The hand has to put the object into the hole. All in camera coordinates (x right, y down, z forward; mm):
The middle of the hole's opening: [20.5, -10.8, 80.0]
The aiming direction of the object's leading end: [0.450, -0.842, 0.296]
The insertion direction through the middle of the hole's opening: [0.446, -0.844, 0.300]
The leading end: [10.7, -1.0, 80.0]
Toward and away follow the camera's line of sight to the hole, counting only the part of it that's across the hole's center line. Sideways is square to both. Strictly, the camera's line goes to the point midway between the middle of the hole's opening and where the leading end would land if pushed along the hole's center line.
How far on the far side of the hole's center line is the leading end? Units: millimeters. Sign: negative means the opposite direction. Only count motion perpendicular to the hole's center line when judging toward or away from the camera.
3
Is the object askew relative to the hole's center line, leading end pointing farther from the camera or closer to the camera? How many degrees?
0°
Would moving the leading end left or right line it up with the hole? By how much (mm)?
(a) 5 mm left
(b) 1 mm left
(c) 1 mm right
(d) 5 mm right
d
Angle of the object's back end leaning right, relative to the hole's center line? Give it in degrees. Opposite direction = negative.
0
